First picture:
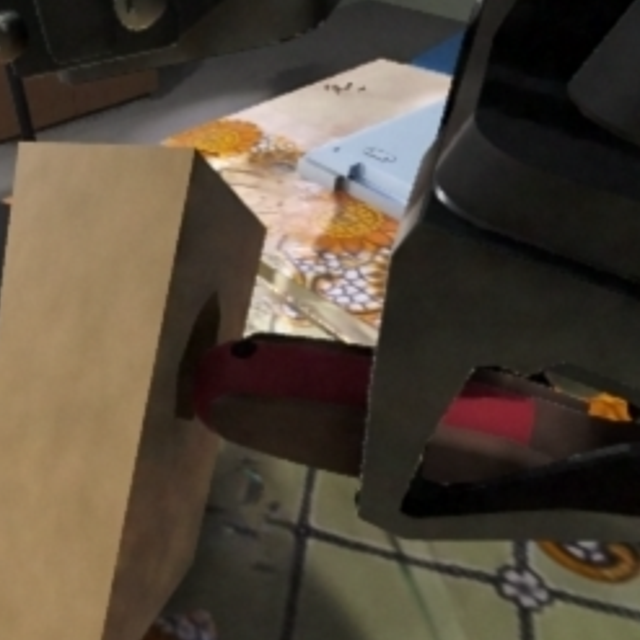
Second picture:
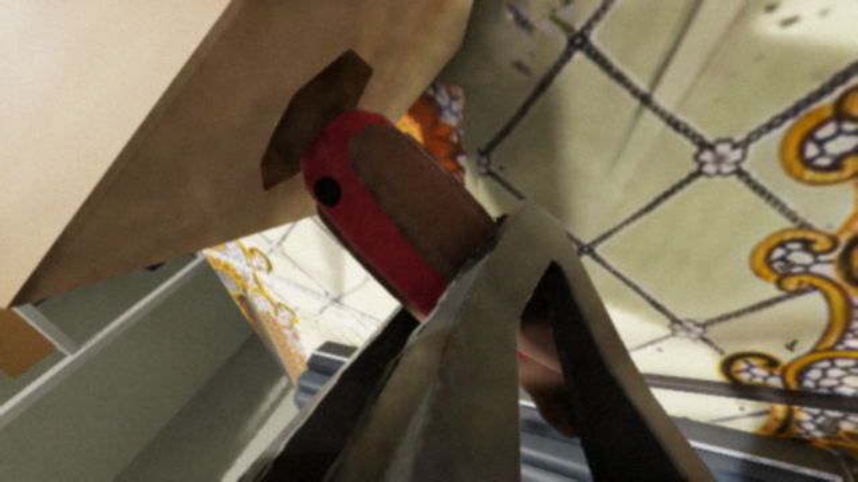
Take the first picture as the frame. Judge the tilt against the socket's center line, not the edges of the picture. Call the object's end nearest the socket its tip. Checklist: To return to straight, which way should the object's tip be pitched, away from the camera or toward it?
The tip should be pitched 5.7° toward the camera.
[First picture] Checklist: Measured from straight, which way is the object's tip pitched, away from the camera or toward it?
The tip is pitched 5.7° away from the camera.
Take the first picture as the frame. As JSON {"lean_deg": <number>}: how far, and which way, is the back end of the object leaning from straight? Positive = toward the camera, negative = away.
{"lean_deg": 5.7}
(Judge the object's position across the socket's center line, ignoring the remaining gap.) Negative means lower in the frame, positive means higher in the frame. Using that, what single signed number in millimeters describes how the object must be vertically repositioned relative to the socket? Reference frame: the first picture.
+5 mm
